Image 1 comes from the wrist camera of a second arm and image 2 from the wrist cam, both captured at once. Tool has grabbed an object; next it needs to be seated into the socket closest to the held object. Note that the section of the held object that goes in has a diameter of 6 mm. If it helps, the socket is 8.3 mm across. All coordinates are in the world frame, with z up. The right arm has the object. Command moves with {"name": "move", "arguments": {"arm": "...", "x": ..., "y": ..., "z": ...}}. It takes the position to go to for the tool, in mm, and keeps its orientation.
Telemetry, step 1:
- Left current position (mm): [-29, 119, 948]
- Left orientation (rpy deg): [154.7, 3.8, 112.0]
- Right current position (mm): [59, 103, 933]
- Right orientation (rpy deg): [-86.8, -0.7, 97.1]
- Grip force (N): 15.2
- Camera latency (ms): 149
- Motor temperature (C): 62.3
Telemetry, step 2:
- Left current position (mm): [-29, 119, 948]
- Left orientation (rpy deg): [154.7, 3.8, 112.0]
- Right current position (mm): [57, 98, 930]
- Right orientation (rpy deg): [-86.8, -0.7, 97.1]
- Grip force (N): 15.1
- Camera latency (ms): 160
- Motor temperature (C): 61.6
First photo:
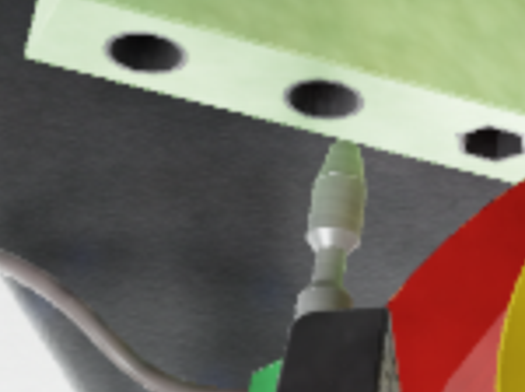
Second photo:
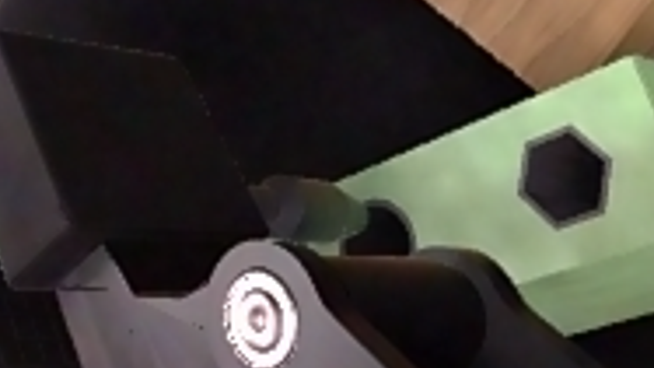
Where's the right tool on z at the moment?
930 mm
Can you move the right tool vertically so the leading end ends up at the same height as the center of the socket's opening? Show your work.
Now at [57, 98, 930]
Move by [0, 0, -6]
x: 57 + 0 = 57
y: 98 + 0 = 98
z: 930 - 6 = 924
Final answer: {"name": "move", "arguments": {"arm": "right", "x": 57, "y": 98, "z": 924}}
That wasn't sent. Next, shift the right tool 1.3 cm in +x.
{"name": "move", "arguments": {"arm": "right", "x": 70, "y": 98, "z": 930}}
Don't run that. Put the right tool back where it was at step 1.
{"name": "move", "arguments": {"arm": "right", "x": 59, "y": 103, "z": 933}}
